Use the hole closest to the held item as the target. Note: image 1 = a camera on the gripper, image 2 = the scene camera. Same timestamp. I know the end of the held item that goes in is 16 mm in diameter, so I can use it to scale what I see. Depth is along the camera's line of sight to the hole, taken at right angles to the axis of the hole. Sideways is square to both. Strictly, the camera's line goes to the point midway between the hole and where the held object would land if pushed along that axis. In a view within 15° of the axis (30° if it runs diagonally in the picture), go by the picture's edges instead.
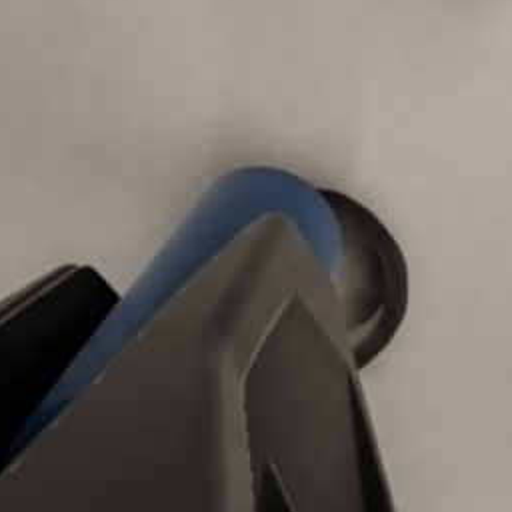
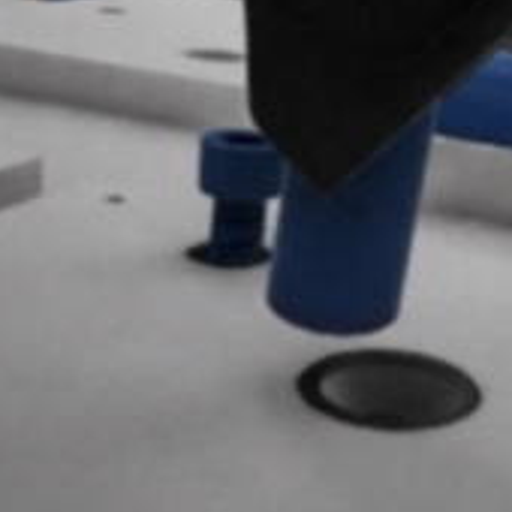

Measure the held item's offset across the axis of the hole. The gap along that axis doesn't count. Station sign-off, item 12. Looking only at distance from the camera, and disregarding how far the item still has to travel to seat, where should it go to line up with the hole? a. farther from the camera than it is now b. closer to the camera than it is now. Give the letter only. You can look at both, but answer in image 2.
b
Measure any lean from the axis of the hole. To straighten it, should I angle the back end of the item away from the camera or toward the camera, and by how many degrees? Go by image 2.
Away from the camera, 5 degrees
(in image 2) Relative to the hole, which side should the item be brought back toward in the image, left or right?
Right
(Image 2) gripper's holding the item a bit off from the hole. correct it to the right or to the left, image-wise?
to the right
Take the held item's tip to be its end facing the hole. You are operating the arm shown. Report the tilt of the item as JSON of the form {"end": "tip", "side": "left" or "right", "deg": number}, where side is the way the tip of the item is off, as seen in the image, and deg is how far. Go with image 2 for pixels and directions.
{"end": "tip", "side": "left", "deg": 4}
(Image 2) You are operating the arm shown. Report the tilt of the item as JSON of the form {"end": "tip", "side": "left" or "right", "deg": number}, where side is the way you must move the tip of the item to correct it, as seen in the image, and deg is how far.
{"end": "tip", "side": "right", "deg": 4}
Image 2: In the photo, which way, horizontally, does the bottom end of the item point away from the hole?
Left
